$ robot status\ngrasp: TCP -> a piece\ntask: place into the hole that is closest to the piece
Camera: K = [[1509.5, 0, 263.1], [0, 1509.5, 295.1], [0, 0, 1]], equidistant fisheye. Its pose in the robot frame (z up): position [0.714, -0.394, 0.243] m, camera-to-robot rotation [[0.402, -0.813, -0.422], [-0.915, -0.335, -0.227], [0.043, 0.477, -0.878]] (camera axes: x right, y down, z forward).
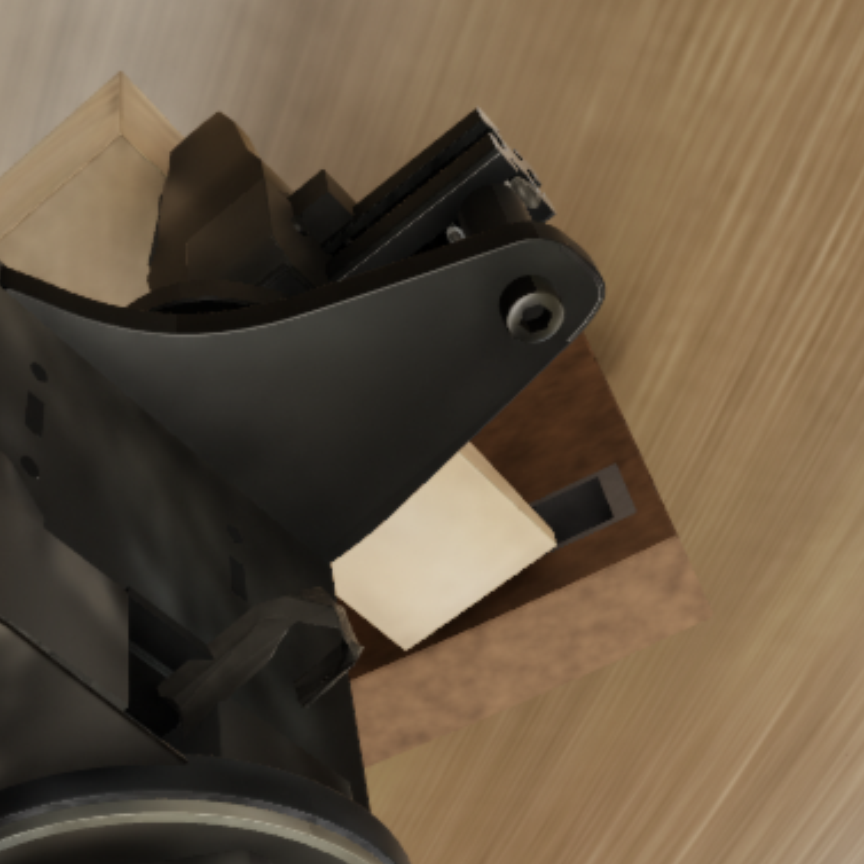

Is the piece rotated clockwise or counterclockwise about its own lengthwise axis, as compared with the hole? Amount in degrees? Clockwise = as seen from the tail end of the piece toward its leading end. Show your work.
Across its leading end, its midline runs from [406, 645] to [558, 540]
Matched to the hole, that would run from [406, 645] to [557, 540]
So it's rolled about 1° clockwise
So: Clockwise, 1 degree
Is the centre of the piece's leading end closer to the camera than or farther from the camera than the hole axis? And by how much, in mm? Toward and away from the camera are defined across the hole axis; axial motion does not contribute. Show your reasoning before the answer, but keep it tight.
Leading end at [480, 594], hole at [509, 541]
Gap along the axis ≈ 7.1 mm
Pushed straight in, it lands at [498, 625]
Its miss has a component of 67.1 px closer to the camera
Scale that way ≈ 4.11 px/mm
Offset = 67.1 / 4.11 = 16.3 mm
So: Closer, 16.3 mm
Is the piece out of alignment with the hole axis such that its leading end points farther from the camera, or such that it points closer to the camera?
Closer
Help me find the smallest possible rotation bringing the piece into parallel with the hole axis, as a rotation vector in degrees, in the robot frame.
[1, -1, -14]
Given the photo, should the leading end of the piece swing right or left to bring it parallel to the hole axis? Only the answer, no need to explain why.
Left
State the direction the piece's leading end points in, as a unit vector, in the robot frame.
[-0.42, -0.91, 0.02]
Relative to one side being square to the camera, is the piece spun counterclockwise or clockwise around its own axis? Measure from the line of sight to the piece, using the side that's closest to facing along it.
Clockwise
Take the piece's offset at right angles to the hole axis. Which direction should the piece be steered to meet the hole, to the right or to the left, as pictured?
It should be steered to the right.
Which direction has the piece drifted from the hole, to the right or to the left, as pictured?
It has drifted to the left.
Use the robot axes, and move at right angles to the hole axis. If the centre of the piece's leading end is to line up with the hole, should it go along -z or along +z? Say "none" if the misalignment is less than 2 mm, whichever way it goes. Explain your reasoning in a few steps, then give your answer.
Move right ≈ 7.9 mm, along [0.77, -0.61, -0.16]
Move farther from the camera ≈ 16.3 mm, along [-0.13, 0.10, -0.99]
z: 7.9 × -0.16 + 16.3 × -0.99 = -17.4 mm
So: -z
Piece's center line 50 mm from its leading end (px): [256, 382]
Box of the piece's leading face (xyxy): [404, 532, 560, 653]
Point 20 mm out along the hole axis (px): [460, 452]
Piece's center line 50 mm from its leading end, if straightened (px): [331, 340]
